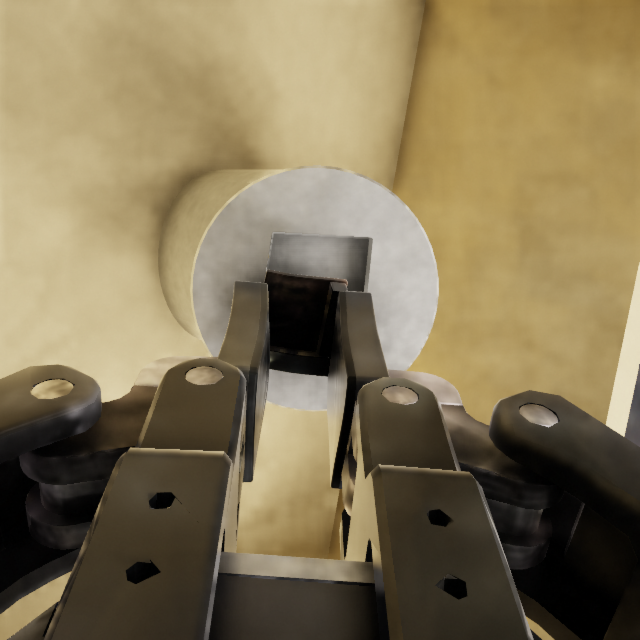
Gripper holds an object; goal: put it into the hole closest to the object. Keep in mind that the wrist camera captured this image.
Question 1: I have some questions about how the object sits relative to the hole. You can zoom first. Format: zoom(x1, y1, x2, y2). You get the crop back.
zoom(200, 170, 460, 430)
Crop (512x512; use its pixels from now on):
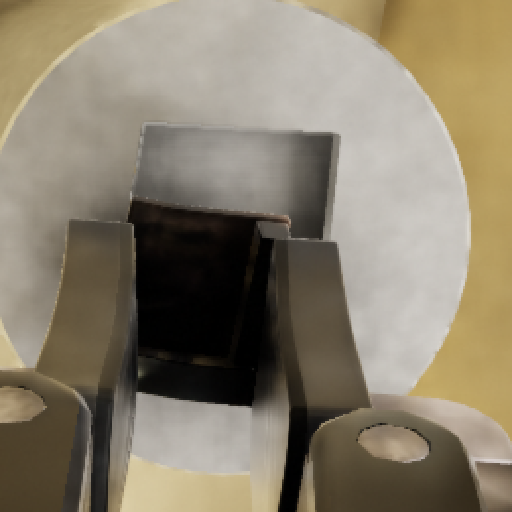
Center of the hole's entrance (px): [227, 242]
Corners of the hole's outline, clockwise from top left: [134, 116], [340, 134], [317, 364], [118, 349]
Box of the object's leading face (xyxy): [99, 189, 289, 388]
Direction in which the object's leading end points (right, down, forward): [-0.05, -0.40, 0.92]
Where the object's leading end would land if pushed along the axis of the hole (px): [191, 284]

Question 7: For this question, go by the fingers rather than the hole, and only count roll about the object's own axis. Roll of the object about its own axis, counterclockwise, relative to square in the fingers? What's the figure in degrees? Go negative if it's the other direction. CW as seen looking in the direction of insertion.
-5

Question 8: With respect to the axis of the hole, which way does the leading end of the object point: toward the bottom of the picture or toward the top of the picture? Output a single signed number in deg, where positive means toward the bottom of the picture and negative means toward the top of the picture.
-12

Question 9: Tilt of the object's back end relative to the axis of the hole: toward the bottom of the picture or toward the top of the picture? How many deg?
12° down

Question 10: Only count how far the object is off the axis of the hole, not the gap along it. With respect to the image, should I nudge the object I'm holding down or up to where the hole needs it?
up

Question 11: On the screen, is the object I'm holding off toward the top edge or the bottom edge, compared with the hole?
bottom

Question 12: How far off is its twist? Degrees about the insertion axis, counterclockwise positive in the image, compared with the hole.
-5

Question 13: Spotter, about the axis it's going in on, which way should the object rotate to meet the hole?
Counterclockwise
